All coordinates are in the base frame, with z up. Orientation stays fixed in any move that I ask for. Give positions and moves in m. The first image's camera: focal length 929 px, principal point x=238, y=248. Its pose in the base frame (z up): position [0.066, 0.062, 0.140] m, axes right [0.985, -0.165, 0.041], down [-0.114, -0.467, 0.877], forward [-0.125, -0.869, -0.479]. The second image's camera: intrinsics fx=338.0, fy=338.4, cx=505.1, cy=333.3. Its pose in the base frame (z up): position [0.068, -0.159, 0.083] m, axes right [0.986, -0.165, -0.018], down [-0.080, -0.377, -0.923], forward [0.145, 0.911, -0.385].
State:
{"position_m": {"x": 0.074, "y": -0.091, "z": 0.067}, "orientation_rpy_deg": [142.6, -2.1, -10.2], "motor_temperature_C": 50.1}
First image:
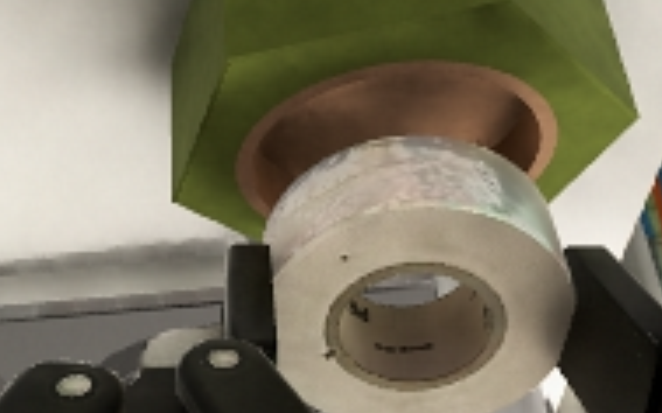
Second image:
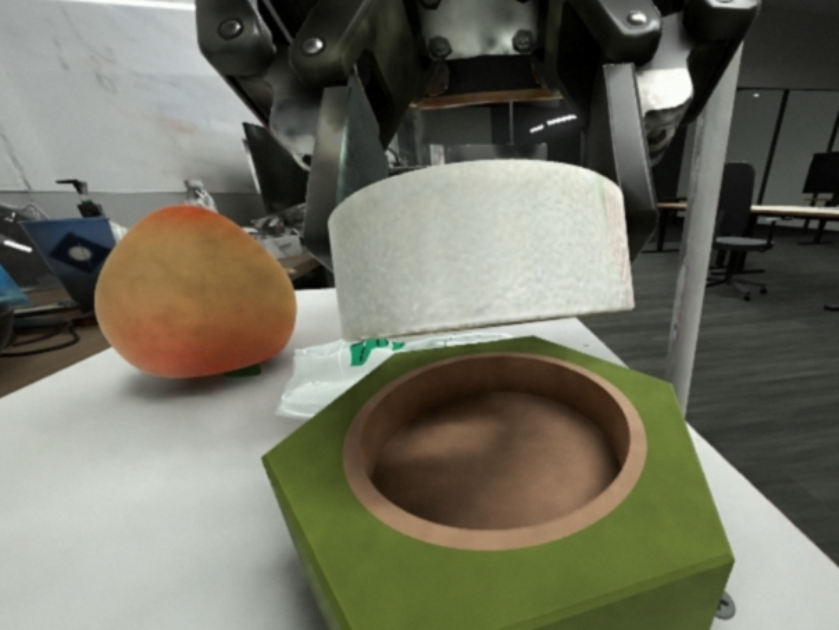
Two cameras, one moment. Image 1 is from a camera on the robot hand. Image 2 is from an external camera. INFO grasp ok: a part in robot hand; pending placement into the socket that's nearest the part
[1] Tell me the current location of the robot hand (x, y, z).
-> {"x": 0.074, "y": -0.091, "z": 0.067}
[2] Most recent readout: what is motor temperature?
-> 50.1 C
